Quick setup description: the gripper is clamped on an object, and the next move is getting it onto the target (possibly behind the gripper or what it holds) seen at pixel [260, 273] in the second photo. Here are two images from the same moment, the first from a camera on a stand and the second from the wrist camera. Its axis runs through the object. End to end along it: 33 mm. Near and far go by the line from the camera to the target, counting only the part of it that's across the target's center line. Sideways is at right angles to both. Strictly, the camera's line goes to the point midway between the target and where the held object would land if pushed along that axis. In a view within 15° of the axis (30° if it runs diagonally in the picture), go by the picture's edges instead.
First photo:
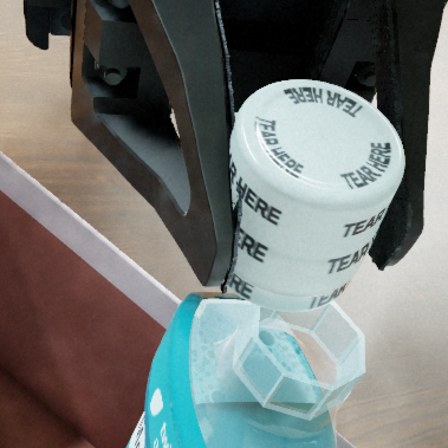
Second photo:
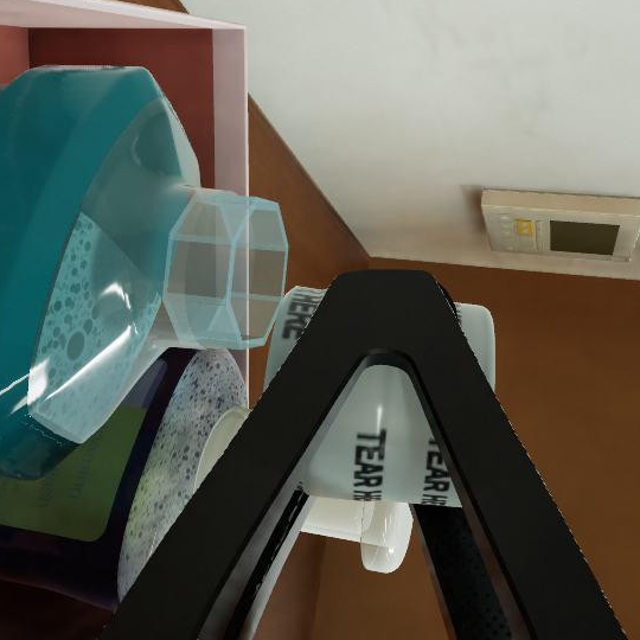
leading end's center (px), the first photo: (278, 251)
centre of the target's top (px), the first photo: (309, 335)
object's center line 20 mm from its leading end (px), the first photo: (304, 185)
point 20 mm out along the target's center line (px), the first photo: (353, 270)
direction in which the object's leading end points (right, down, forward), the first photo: [-0.23, 0.54, 0.81]
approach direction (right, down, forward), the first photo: [-0.37, 0.61, 0.70]
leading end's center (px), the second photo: (279, 383)
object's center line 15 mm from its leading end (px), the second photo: (372, 393)
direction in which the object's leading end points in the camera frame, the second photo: [-0.99, -0.09, 0.06]
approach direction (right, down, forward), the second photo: [-0.96, -0.07, 0.25]
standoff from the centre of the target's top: 0.0063 m
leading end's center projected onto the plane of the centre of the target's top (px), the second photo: (243, 379)
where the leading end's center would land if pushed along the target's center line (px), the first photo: (267, 271)
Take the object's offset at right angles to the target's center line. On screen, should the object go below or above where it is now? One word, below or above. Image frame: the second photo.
above
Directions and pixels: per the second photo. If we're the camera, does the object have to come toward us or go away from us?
away from us
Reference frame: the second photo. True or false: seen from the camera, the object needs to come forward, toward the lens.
False
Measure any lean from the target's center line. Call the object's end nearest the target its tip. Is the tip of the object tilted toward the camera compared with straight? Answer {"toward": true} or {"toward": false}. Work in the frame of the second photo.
{"toward": true}
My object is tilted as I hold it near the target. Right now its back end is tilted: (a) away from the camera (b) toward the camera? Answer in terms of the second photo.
a
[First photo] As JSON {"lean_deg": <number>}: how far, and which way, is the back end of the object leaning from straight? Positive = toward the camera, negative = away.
{"lean_deg": 10}
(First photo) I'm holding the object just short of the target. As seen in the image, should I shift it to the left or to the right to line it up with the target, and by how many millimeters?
To the right, 14.4 mm
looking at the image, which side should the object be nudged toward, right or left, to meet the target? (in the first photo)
right
